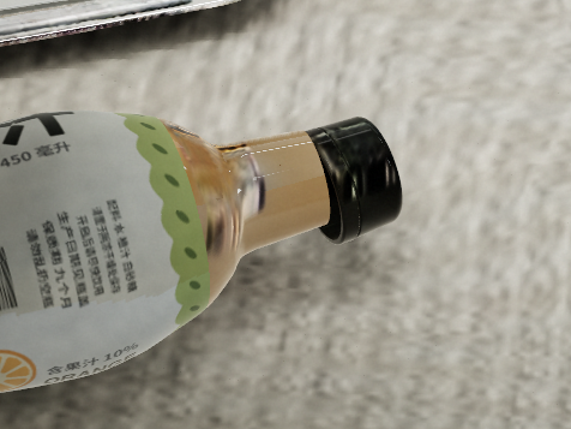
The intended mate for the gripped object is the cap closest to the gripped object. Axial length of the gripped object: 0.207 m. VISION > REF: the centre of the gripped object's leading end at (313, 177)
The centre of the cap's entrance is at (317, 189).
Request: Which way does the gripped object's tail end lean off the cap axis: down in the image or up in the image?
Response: up

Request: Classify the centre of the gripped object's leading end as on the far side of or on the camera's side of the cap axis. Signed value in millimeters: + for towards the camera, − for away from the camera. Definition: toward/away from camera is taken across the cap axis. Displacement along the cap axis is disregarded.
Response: +6.2

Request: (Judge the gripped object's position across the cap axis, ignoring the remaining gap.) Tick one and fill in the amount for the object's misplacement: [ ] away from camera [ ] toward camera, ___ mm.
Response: Toward camera, 6.2 mm

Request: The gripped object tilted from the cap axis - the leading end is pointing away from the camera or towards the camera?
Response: towards

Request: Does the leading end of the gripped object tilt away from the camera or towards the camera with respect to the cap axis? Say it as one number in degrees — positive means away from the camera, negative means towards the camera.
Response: -3

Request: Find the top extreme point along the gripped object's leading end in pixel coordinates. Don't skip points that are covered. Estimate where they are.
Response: (300, 129)

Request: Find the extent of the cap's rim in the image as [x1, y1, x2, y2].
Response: [294, 139, 341, 240]

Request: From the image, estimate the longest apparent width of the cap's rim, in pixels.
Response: 106 px

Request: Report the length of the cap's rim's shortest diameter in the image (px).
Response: 31 px

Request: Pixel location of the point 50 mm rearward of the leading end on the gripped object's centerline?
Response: (134, 225)

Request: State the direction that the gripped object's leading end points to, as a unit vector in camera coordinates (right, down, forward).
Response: [0.94, -0.26, 0.24]

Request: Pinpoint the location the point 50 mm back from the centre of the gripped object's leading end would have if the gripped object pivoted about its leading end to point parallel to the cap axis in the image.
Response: (141, 238)

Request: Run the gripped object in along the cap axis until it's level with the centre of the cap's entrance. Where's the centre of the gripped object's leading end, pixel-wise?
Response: (319, 174)

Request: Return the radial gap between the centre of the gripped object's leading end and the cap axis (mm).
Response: 7.2 mm
